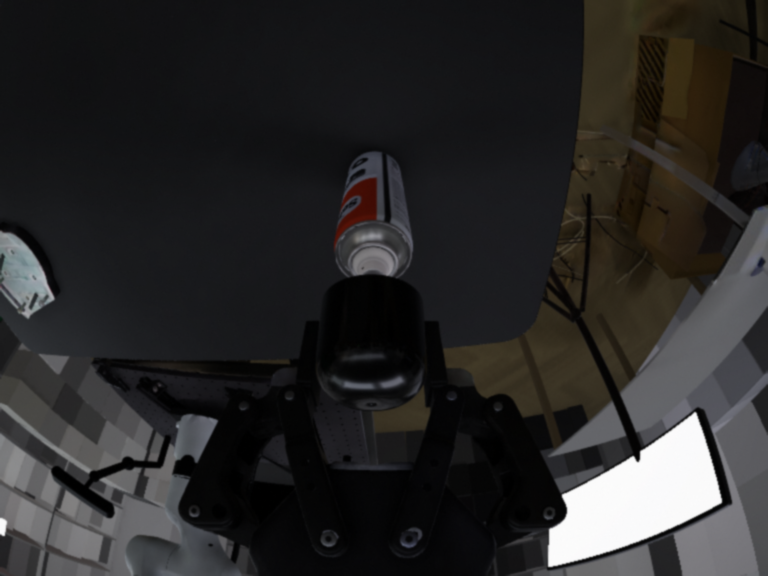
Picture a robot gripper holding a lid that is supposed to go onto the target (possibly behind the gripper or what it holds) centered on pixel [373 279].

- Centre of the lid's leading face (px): [372, 307]
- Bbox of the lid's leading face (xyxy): [321, 273, 422, 333]
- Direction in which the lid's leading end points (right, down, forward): [-0.01, -0.78, 0.62]
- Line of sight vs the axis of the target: 39 degrees
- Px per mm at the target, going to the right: 1.7
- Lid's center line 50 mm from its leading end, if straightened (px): [371, 390]
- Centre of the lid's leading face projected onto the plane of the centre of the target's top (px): [372, 274]
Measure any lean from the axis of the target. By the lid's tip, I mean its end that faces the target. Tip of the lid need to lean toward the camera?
No
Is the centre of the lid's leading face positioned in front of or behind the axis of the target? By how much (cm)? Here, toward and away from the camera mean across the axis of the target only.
In front, 0.37 cm
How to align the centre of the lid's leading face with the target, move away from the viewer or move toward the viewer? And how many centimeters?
Away, 0.37 cm
